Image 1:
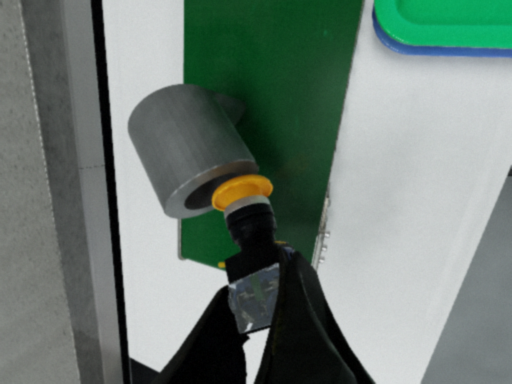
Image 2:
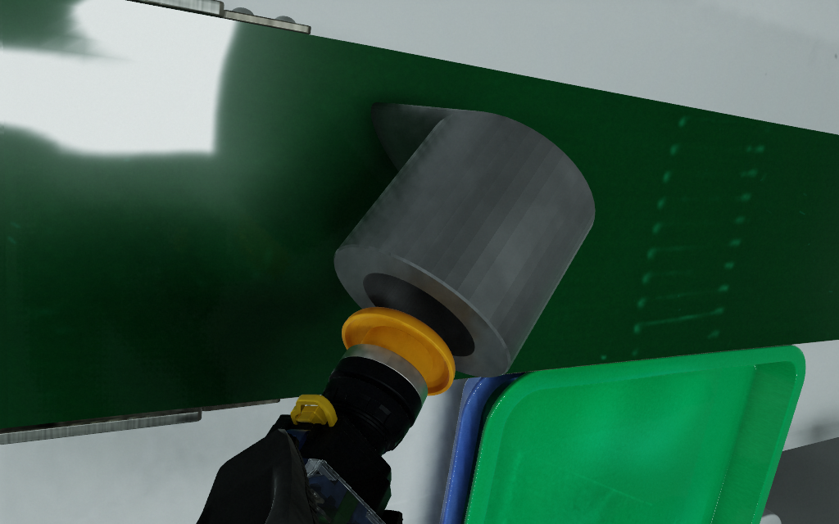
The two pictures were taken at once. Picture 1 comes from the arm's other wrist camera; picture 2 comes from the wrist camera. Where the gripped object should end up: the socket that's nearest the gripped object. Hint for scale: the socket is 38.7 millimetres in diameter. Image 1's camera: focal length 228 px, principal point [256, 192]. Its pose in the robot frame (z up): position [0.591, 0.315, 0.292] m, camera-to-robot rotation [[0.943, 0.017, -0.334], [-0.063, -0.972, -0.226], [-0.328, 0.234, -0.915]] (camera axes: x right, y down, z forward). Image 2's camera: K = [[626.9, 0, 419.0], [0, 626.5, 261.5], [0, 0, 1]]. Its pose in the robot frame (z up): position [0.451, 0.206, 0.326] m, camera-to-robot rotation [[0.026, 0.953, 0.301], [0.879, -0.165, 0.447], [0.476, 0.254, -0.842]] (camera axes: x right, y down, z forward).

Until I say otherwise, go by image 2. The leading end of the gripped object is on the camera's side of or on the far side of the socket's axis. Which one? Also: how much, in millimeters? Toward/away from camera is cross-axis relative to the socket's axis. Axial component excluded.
15 mm to the far side
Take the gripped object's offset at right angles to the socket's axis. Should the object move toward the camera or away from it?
toward
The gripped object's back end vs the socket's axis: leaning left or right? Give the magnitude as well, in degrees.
4.7° right
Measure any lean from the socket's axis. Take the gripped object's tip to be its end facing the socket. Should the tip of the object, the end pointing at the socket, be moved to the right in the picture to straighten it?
Yes
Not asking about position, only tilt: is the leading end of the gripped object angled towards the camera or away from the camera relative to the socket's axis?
Away
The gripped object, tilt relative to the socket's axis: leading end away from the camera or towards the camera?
Away
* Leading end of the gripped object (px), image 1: [240, 189]
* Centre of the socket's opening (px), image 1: [215, 192]
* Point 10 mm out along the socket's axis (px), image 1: [222, 206]
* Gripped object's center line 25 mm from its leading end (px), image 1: [252, 225]
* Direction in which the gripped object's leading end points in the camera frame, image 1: [-0.29, -0.85, 0.45]
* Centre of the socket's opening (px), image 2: [417, 316]
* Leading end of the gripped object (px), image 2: [403, 343]
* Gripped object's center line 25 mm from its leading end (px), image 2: [367, 407]
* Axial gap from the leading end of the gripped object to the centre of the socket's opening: 5 mm
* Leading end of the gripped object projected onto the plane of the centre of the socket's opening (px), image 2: [410, 331]
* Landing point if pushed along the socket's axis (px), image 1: [237, 183]
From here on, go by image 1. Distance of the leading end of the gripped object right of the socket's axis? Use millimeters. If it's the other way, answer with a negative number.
+15
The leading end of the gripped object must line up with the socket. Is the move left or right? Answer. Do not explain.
Left
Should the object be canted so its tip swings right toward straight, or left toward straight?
Left
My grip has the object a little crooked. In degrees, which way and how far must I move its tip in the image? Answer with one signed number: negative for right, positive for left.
12.3°
